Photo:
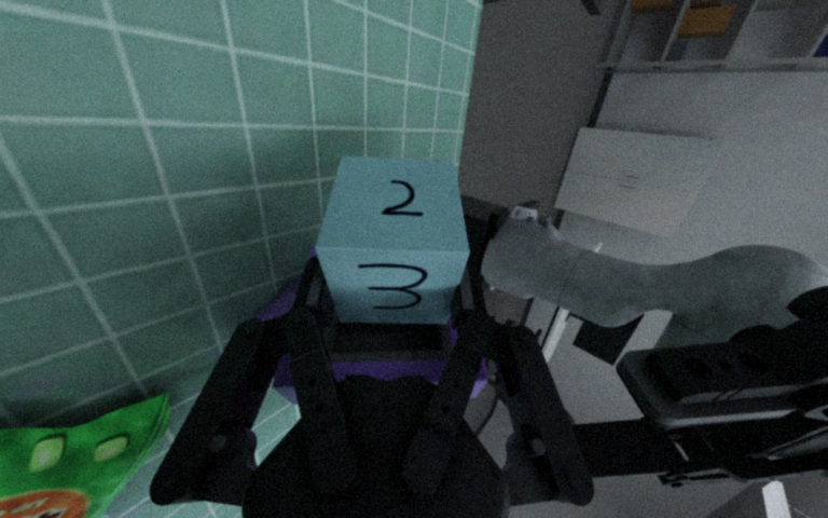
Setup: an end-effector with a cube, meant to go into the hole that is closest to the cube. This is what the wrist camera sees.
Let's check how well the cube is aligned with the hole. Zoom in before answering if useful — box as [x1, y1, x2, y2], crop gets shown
[250, 150, 490, 390]
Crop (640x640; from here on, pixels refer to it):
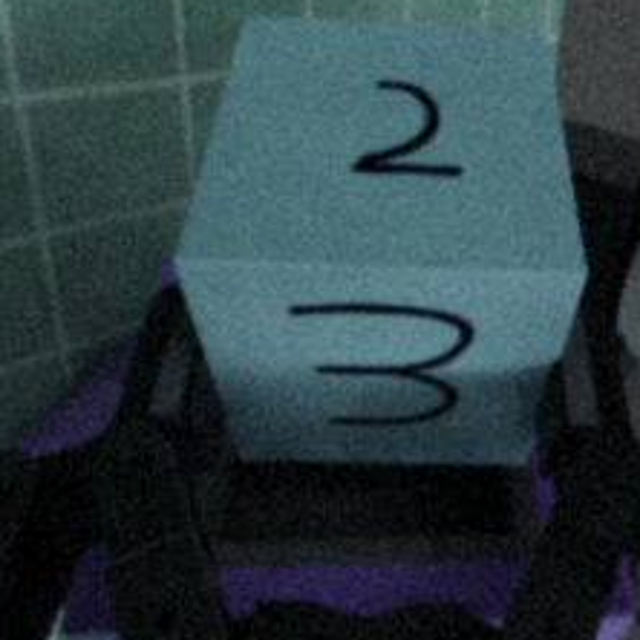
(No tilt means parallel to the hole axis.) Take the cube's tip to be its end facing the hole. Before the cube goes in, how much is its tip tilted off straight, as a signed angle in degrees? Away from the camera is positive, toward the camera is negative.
+2°
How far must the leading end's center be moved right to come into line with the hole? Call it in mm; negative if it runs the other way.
-6.8
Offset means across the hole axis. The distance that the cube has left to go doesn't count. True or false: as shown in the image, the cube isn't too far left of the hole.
True
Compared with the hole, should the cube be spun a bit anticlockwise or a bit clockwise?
anticlockwise
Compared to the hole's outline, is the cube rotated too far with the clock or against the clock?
with
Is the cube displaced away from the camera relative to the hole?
Yes
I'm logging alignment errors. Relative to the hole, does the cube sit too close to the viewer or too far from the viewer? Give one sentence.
It sits too far from the viewer.
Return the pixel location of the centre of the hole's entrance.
(365, 395)
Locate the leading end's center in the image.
(389, 337)
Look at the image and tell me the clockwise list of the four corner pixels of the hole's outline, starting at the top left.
(247, 286), (488, 283), (516, 533), (203, 542)
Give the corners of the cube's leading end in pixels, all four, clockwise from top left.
(280, 233), (506, 241), (525, 466), (239, 461)
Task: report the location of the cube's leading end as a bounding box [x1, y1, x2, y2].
[239, 233, 525, 466]
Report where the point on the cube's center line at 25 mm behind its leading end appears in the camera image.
(389, 275)
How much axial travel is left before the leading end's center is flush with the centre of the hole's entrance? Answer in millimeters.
4.9 mm
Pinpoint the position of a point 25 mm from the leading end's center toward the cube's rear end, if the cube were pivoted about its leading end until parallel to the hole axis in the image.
(387, 272)
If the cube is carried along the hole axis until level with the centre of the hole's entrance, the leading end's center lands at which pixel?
(389, 348)
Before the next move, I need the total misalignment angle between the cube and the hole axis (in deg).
2
